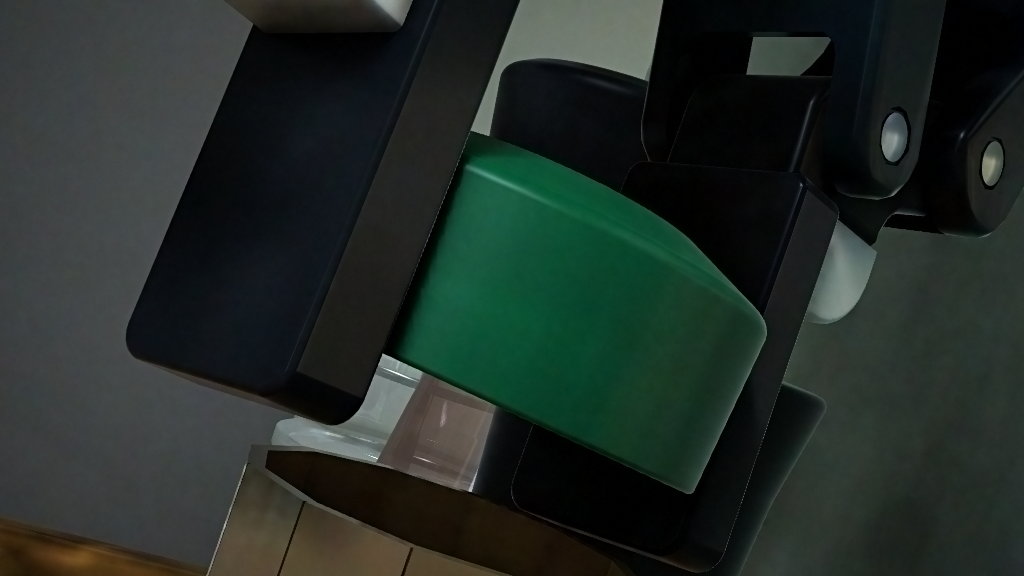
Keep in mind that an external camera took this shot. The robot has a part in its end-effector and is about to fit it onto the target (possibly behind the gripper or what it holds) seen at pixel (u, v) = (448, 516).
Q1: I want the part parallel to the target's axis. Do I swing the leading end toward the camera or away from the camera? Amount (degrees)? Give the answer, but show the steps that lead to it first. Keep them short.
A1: If it were straight, the part would be seen about 86° from end-on
It's seen about 90° from end-on
Its upper end leans 90 - 86 = 4° away from the camera, so its leading end points toward the camera
Final answer: away, 4°

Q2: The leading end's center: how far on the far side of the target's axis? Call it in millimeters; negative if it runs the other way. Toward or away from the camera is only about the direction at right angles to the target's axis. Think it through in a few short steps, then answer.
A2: Leading end at (467, 392), target at (448, 516)
Gap along the axis ≈ 10.2 mm
Pushed straight on, it lands at (427, 507)
Its miss has a component of 1.7 px away from the camera
Scale that way ≈ 1.99 px/mm
Offset = 1.7 / 1.99 = 0.9 mm
Final answer: +0.9
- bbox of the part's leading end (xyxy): [245, 289, 692, 496]
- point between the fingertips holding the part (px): (436, 488)
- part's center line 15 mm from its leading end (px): (542, 231)
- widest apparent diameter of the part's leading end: 492 px
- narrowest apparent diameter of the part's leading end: 4 px
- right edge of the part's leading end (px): (689, 494)
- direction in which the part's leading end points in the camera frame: [-0.42, 0.90, -0.08]
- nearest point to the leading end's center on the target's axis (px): (488, 400)
